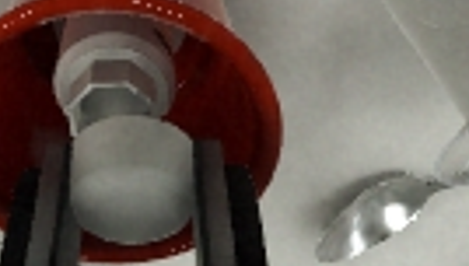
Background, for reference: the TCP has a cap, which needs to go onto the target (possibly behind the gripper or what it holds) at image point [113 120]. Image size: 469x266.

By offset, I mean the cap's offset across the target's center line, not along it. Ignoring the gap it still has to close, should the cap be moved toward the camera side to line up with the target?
No
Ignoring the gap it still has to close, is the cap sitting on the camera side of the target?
Yes
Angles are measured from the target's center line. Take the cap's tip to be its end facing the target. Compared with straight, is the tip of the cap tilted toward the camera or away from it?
The tip is tilted 11° toward the camera.
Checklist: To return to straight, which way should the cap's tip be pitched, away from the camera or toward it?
The tip should be pitched 11° away from the camera.
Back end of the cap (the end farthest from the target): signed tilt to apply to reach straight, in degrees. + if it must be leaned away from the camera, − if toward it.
-11°
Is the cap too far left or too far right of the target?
right
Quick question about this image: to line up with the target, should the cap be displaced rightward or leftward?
It should be displaced leftward.
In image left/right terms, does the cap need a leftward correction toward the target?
Yes
